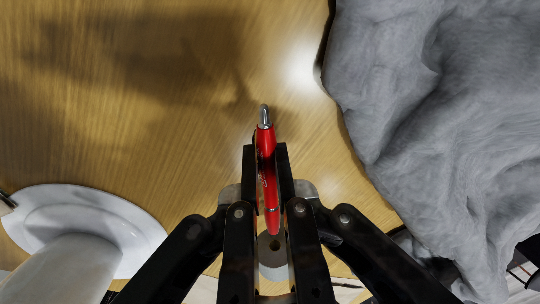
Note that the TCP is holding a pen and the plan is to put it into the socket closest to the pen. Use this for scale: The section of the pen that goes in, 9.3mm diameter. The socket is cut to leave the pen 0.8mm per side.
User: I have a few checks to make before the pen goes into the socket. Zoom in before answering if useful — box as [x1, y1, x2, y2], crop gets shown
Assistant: [220, 180, 320, 280]
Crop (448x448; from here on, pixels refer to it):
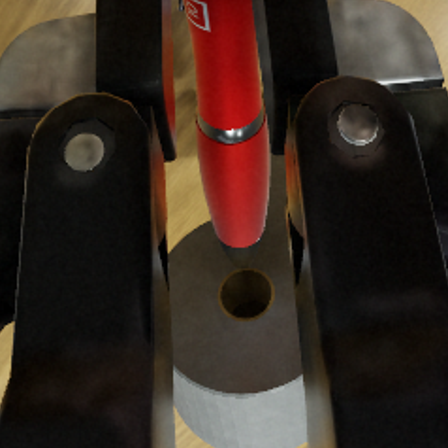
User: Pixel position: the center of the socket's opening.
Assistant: (246, 293)
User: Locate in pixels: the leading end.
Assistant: (242, 260)
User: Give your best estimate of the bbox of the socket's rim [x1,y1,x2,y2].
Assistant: [220, 270, 271, 318]
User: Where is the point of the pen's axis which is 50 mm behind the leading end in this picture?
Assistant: (230, 118)
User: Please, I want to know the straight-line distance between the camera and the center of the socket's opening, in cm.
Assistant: 20.2 cm
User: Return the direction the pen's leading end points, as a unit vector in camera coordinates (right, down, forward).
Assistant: [0.05, 0.78, 0.62]
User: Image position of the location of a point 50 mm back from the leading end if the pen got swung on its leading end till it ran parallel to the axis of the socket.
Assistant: (212, 92)
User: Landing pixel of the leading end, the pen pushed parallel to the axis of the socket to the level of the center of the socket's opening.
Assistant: (244, 273)
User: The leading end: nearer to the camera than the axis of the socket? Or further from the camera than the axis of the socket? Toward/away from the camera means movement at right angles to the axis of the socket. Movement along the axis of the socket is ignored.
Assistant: Further
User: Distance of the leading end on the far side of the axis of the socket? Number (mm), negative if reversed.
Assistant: +4.7
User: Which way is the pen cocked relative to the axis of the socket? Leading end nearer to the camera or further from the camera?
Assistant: Further
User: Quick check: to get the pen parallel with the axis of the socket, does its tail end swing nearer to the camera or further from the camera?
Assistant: Further
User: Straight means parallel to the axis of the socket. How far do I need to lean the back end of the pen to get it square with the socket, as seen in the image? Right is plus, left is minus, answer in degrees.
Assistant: -3°
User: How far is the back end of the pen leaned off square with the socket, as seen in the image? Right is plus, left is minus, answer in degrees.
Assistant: 3°
